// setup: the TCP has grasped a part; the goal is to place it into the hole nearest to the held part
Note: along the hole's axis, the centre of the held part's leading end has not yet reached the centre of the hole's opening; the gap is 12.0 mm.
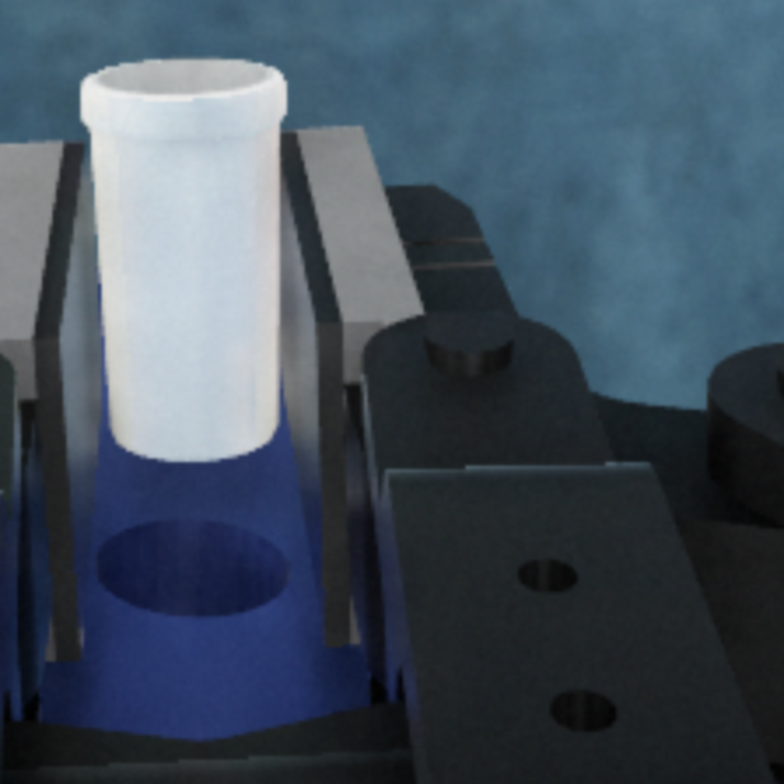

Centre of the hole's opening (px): (192, 566)
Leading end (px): (194, 433)
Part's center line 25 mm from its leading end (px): (184, 110)
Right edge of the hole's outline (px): (290, 571)
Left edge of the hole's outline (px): (93, 561)
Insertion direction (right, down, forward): [-0.04, 0.98, 0.21]
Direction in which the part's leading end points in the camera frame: [0.03, 0.99, 0.15]
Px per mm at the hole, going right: 12.9
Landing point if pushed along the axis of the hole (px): (188, 577)
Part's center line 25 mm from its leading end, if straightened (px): (209, 115)
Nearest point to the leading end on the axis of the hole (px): (198, 423)
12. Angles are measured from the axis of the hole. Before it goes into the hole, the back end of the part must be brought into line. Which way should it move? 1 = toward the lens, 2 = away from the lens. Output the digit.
1
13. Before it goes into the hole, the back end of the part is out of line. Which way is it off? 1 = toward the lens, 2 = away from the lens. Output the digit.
2
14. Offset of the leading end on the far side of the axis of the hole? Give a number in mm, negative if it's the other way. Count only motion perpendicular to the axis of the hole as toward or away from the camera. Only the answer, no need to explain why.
-2
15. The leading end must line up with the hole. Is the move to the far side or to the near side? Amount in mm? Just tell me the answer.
Far side, 2 mm
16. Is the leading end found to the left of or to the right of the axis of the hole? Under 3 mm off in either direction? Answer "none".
none
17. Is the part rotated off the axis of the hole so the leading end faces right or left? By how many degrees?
Right, 4.3°
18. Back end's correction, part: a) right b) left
a
